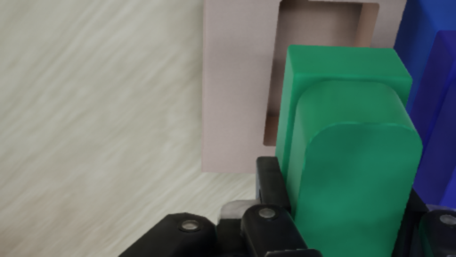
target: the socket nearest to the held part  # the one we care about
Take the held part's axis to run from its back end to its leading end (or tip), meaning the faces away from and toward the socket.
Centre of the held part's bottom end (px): (326, 135)
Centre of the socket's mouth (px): (315, 81)
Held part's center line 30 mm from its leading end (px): (342, 197)
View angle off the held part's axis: 36 degrees
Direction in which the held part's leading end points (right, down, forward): [0.00, -0.55, 0.83]
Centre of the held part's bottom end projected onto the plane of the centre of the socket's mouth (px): (314, 81)
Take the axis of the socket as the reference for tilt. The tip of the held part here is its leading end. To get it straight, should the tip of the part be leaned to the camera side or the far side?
Lean it 7° to the camera side.
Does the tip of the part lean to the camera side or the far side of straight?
It leans to the far side, by 7°.
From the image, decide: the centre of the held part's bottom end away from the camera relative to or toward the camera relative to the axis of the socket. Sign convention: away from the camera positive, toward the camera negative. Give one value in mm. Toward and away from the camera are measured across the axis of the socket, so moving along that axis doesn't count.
-0.2
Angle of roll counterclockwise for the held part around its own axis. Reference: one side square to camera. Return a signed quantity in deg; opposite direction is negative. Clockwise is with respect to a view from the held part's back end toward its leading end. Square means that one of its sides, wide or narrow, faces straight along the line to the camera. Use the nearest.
-20
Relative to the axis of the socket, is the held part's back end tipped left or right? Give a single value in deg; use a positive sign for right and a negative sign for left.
1
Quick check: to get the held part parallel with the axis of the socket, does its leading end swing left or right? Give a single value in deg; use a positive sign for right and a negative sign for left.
1
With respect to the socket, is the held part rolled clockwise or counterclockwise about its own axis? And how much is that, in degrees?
0 degrees
